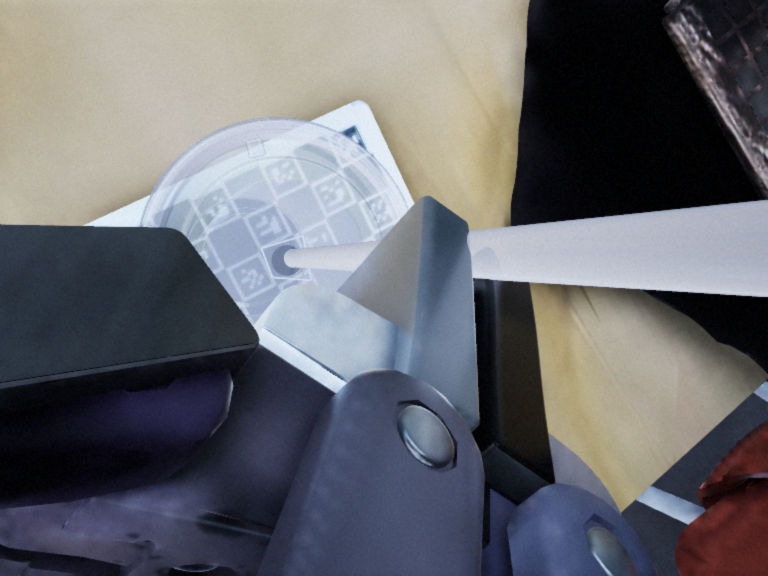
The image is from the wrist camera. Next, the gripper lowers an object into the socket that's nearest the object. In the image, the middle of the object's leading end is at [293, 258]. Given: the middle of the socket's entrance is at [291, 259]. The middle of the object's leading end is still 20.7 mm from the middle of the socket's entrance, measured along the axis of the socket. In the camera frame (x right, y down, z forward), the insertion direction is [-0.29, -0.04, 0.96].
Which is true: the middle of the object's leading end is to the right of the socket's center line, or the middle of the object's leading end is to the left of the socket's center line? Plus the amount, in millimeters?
2.7 mm left

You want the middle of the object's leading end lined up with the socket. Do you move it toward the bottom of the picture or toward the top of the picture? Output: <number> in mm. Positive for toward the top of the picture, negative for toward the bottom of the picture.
-0.5

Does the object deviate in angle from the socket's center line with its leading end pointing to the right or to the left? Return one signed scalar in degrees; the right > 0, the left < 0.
0
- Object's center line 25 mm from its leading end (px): [306, 258]
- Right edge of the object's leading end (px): [302, 258]
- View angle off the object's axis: 9°
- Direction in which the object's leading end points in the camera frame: [-0.28, -0.04, 0.96]
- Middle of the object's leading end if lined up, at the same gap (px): [301, 259]
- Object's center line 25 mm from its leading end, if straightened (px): [307, 258]
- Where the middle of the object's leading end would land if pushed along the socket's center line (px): [283, 258]
